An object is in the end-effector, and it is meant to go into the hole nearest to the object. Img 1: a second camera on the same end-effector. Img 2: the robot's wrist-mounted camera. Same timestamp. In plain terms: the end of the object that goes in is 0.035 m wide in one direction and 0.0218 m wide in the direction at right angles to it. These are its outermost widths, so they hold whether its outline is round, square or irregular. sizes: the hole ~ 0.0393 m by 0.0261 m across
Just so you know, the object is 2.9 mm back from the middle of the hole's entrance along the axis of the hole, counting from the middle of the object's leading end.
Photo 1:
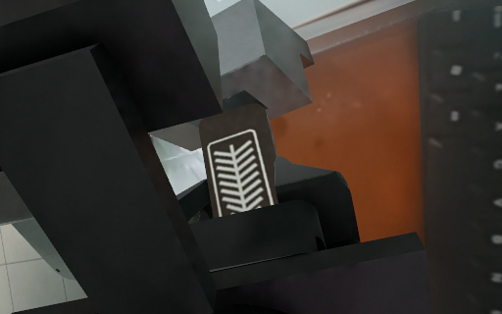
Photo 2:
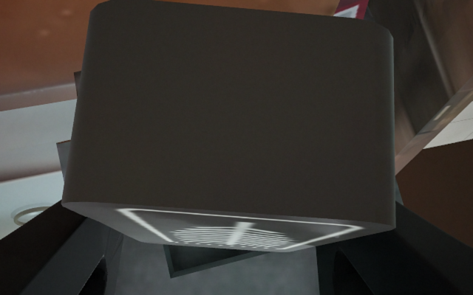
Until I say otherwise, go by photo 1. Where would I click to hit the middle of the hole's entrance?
[225, 113]
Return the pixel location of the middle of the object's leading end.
[234, 116]
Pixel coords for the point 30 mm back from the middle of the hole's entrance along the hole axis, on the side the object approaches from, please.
[234, 166]
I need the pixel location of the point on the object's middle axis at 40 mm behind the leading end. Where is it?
[250, 189]
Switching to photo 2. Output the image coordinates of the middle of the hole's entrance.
[234, 208]
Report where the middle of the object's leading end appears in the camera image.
[218, 203]
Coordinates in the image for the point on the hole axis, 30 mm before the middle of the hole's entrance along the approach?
[244, 203]
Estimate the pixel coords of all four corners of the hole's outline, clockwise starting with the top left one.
[147, 176], [295, 141], [321, 239], [170, 278]
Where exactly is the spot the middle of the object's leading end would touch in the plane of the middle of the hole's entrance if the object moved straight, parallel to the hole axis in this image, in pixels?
[218, 203]
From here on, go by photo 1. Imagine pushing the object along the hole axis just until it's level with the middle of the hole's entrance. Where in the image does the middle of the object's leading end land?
[233, 112]
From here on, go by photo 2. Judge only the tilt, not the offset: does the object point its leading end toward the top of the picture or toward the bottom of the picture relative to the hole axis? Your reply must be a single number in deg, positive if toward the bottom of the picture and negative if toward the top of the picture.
+5.5
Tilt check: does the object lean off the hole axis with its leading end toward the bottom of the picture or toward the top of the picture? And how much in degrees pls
Down, 5.5°
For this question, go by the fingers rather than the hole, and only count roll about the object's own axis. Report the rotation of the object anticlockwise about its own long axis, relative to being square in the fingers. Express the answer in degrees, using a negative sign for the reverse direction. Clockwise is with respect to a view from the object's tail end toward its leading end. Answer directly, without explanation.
-1.4
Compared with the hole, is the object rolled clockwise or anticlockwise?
Clockwise
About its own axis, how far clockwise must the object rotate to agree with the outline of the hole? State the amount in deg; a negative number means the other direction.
-18.1
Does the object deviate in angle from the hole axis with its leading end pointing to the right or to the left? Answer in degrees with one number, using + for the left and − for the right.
-0.9
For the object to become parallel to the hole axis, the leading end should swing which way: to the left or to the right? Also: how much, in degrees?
Left, 0.9°
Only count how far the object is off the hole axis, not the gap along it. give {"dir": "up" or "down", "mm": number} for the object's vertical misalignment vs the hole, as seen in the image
{"dir": "up", "mm": 1.1}
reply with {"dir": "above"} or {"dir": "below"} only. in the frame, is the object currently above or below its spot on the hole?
{"dir": "above"}
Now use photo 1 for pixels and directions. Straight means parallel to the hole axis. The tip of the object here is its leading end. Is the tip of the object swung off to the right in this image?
No.
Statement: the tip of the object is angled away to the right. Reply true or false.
false
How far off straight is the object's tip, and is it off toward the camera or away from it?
5.2°, toward the camera
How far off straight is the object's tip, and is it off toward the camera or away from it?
5.2°, toward the camera
